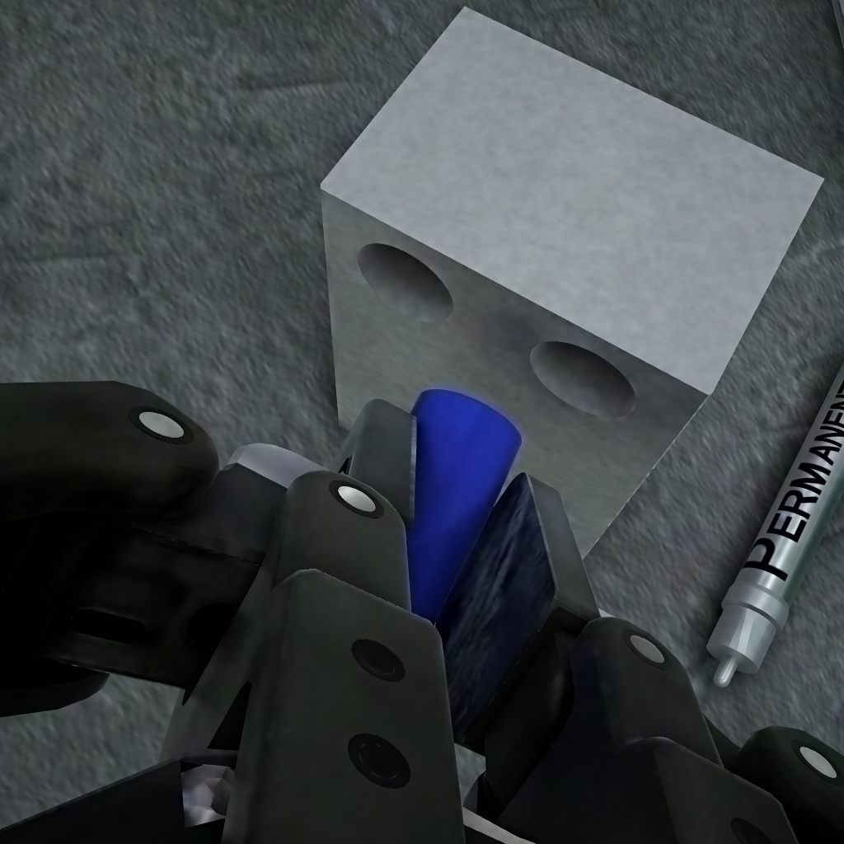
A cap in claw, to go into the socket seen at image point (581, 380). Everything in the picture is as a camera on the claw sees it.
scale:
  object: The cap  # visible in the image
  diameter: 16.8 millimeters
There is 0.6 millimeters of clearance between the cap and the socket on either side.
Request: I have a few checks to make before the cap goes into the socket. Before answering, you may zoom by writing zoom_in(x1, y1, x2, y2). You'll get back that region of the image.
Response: zoom_in(370, 80, 820, 530)
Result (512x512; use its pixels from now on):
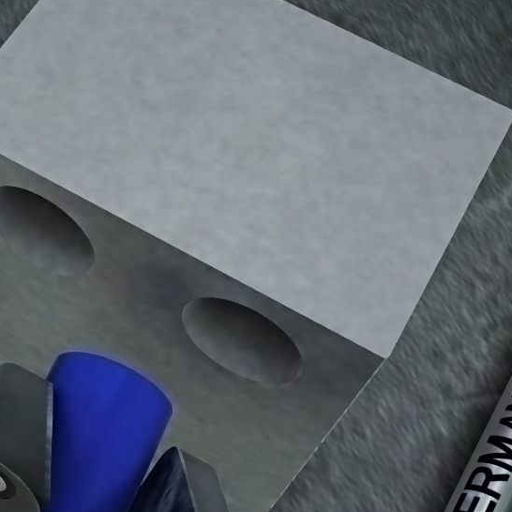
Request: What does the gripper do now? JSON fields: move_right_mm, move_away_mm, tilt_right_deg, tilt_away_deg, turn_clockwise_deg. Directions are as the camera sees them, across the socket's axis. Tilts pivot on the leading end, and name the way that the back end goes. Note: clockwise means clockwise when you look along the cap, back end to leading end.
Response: {"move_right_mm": 11.2, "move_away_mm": 2.5, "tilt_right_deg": -6, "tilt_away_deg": -4, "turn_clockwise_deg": 0}
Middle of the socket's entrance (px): (241, 342)
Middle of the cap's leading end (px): (115, 383)
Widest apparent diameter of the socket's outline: 133 px
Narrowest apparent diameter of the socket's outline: 64 px
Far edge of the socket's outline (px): (223, 366)
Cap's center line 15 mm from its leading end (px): (65, 485)
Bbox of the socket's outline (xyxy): [182, 297, 302, 384]
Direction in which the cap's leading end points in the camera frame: [0.43, -0.85, 0.30]
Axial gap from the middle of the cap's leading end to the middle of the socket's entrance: 16.0 mm
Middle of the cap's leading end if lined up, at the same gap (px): (185, 435)
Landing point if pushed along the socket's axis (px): (174, 291)
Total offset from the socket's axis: 11.5 mm
